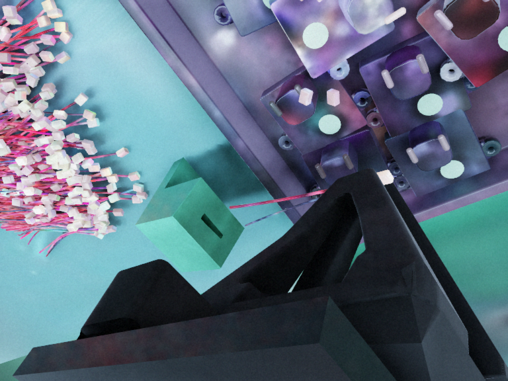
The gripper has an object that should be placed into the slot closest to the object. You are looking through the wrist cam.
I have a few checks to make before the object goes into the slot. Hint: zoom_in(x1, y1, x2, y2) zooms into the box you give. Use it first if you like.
zoom_in(180, 130, 350, 300)
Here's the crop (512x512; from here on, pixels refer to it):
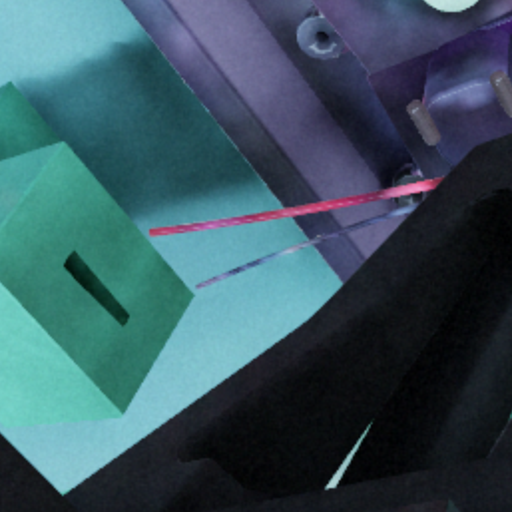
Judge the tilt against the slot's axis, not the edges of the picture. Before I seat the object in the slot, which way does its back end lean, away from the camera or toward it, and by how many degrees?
Away from the camera, by 2.9 degrees.
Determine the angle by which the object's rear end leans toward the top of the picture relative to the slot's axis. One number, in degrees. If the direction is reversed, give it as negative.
+2.0
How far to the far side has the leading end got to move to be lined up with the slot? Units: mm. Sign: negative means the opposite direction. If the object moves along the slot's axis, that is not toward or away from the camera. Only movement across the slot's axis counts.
-2.1
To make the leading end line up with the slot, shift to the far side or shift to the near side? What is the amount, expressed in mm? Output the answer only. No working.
Near side, 2.1 mm
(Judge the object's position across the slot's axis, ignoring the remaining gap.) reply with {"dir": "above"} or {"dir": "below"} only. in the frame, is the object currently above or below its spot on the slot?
{"dir": "above"}
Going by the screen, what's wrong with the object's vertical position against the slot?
It's high
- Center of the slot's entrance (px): (97, 290)
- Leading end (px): (173, 259)
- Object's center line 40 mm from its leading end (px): (397, 203)
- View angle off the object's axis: 46.9°
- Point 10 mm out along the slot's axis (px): (140, 282)
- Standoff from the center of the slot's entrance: 15.7 mm
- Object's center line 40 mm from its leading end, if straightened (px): (390, 216)
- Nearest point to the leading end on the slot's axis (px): (166, 277)
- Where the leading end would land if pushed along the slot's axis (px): (104, 273)
